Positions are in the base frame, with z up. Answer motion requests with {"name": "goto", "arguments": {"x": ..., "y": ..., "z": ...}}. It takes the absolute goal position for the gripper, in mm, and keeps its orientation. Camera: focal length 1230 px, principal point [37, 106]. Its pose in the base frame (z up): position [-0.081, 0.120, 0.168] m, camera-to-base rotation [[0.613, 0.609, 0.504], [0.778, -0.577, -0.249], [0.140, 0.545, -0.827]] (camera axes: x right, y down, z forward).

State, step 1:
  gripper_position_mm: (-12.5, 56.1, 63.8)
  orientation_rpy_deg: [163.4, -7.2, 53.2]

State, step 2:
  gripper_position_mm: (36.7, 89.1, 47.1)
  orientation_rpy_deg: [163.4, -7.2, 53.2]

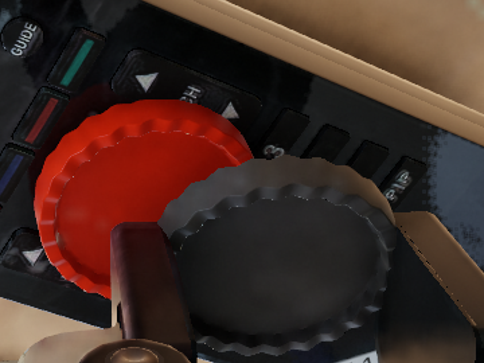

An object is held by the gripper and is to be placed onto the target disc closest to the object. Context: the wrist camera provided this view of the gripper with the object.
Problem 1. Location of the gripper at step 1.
(-12.5, 56.1, 63.8)
